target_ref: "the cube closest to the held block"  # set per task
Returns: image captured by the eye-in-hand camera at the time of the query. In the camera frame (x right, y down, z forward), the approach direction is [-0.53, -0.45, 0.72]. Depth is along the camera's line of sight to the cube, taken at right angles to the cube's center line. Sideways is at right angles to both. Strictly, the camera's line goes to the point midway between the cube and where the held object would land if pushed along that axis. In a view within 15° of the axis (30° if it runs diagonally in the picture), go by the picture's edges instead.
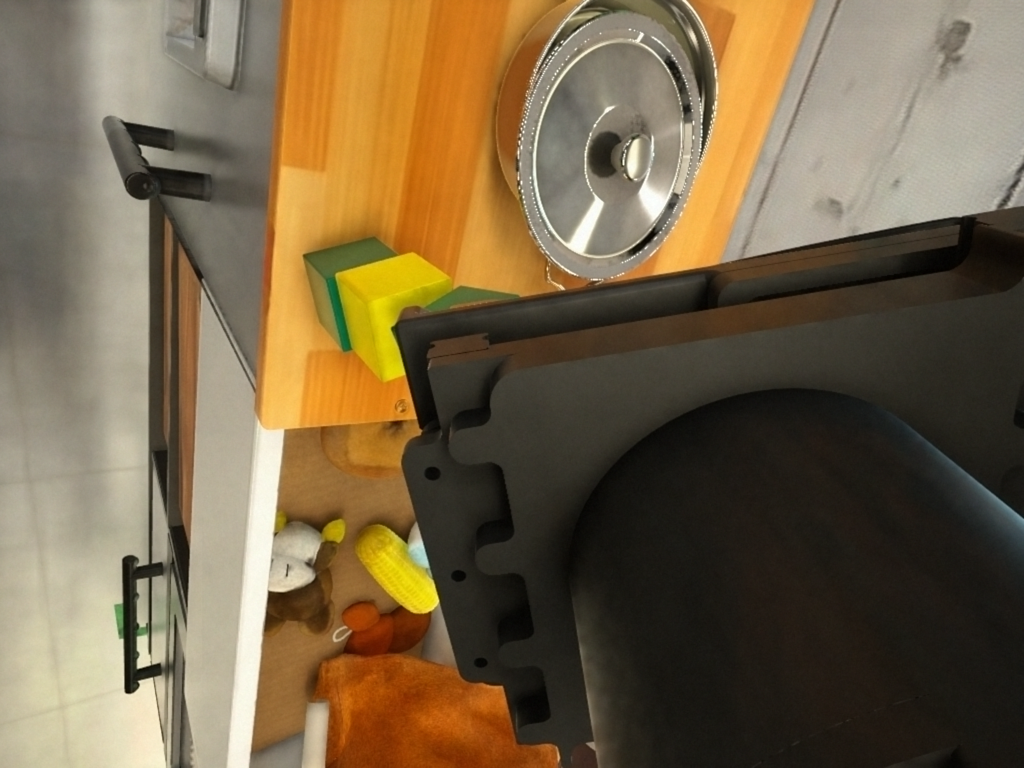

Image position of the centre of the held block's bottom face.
(441, 344)
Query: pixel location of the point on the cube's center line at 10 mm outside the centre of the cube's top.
(430, 343)
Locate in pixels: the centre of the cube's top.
(417, 331)
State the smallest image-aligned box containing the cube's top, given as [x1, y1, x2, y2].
[365, 277, 461, 384]
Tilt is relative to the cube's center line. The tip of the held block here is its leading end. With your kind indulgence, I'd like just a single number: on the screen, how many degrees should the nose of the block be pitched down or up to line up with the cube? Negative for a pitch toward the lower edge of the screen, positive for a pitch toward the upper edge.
+15°
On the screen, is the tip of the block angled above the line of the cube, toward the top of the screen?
No
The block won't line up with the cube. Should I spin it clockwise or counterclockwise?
Spin it 9° clockwise.
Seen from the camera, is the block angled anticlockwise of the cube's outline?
Yes
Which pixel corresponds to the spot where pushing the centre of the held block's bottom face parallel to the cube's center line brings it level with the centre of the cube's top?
(429, 334)
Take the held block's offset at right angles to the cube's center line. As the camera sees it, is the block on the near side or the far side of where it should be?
the far side
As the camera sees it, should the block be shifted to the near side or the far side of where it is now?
the near side
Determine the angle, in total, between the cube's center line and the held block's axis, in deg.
15 degrees
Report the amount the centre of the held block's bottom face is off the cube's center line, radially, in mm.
5 mm
